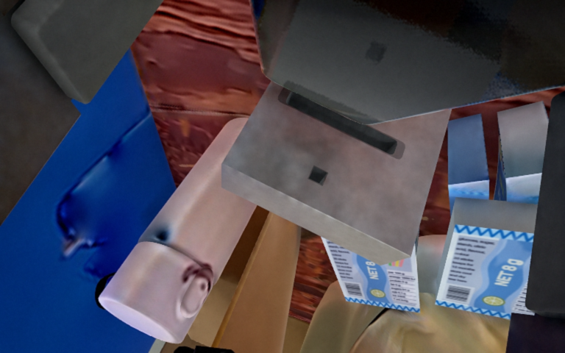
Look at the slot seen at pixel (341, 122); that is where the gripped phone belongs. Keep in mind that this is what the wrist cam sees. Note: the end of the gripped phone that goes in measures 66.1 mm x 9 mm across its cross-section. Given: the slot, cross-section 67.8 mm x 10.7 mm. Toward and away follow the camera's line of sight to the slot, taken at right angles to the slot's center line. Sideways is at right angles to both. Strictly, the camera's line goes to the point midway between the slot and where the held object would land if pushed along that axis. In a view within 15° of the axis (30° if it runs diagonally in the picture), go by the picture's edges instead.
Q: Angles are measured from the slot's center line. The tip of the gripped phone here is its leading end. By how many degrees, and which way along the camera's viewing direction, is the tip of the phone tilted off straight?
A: 24° away from the camera
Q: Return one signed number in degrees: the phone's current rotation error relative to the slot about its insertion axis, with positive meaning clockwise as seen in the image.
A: -2
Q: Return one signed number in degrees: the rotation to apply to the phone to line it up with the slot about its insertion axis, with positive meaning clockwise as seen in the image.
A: 2
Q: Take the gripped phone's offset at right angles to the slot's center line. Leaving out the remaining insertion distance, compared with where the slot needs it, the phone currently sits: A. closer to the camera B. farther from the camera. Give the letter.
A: B
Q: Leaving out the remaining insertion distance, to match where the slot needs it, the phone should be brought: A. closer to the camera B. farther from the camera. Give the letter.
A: A
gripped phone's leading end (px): (317, 95)
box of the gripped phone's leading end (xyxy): [268, 65, 364, 123]
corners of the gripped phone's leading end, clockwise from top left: (275, 65), (364, 109), (358, 123), (268, 80)
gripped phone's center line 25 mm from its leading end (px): (326, 84)
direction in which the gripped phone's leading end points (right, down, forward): [-0.06, -0.05, 1.00]
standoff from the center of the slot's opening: 9.0 mm
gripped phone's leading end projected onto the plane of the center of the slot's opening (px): (313, 104)
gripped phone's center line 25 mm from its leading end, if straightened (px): (331, 64)
